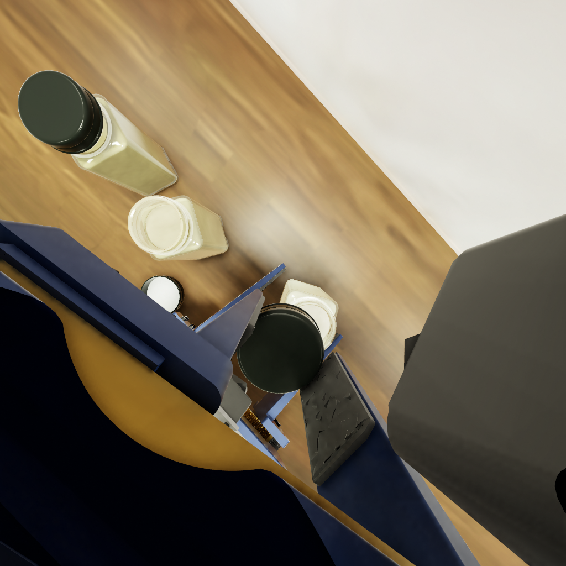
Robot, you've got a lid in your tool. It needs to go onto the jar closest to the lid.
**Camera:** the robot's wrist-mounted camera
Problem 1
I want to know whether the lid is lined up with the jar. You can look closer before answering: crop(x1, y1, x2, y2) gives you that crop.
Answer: crop(200, 270, 380, 450)
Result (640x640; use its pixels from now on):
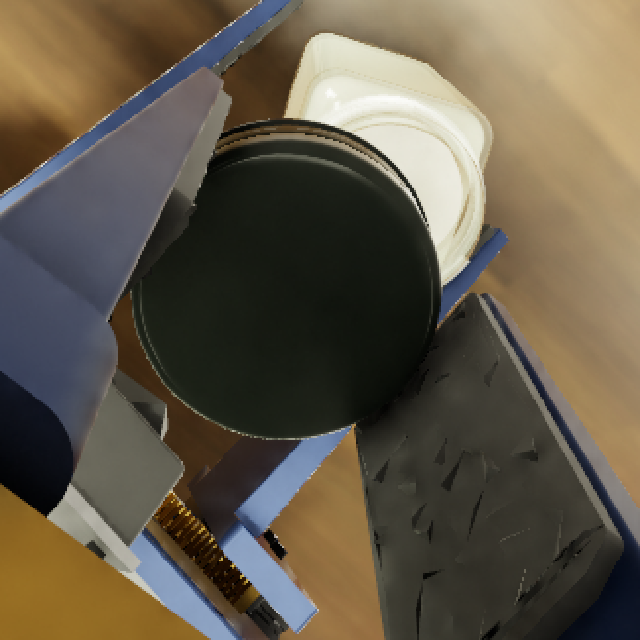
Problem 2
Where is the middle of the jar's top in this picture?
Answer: (389, 208)
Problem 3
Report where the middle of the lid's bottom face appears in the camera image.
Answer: (286, 260)
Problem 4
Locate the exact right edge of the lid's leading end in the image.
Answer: (431, 239)
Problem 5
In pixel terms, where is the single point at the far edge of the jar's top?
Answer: (402, 301)
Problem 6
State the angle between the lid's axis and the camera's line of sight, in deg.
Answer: 20 deg
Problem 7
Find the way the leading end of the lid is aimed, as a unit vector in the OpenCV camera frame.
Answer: [-0.01, -0.11, 0.99]
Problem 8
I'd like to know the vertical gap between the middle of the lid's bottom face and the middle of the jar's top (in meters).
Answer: 0.038 m
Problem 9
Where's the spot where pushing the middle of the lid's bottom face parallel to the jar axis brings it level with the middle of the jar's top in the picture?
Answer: (290, 188)
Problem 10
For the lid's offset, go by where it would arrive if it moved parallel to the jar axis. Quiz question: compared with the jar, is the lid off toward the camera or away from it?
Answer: Toward it
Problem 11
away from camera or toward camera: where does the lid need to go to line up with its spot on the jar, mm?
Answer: away from camera, 6 mm
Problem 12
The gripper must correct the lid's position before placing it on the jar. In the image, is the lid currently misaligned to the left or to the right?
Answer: To the left
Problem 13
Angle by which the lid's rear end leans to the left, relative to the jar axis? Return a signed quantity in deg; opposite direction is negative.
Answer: -1
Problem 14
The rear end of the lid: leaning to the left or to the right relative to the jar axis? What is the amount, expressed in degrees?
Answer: right, 1 deg
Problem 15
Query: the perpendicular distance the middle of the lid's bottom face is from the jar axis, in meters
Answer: 0.019 m
